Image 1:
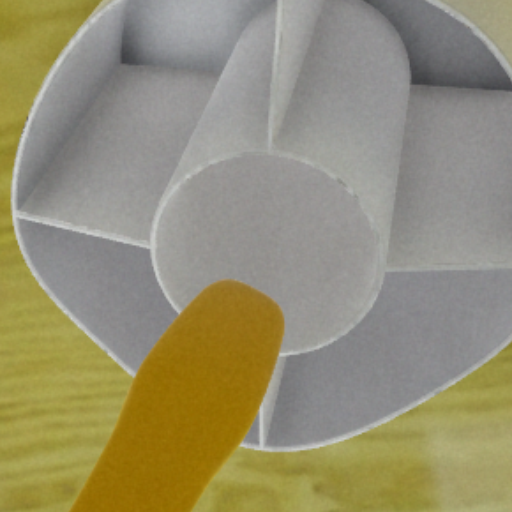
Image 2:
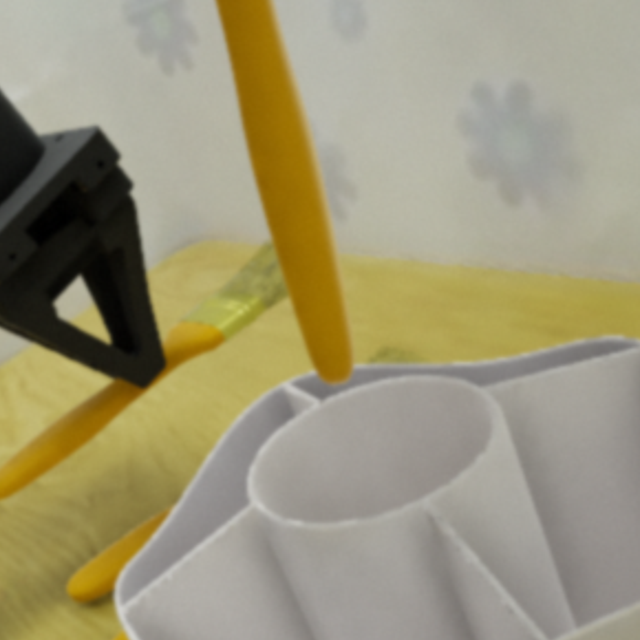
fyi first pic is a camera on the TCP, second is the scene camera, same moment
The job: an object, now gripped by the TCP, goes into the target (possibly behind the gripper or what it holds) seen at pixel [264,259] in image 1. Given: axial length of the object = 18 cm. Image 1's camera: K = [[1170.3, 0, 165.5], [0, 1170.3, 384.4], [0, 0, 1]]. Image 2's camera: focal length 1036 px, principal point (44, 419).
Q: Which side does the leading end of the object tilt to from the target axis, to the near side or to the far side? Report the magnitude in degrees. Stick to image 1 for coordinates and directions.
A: 7.4° to the far side
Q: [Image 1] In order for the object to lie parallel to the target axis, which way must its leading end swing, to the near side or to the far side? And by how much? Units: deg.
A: 7.4° to the near side
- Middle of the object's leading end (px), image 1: (251, 297)
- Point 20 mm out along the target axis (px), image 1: (250, 306)
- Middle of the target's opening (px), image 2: (366, 445)
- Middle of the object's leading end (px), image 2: (339, 378)
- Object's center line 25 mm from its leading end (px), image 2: (309, 259)
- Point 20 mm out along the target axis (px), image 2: (333, 363)
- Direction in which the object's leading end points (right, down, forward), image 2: [0.32, 0.89, 0.32]
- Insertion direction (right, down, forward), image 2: [0.44, 0.81, 0.38]
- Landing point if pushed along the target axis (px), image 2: (366, 444)
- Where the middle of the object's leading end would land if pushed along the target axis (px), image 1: (263, 258)
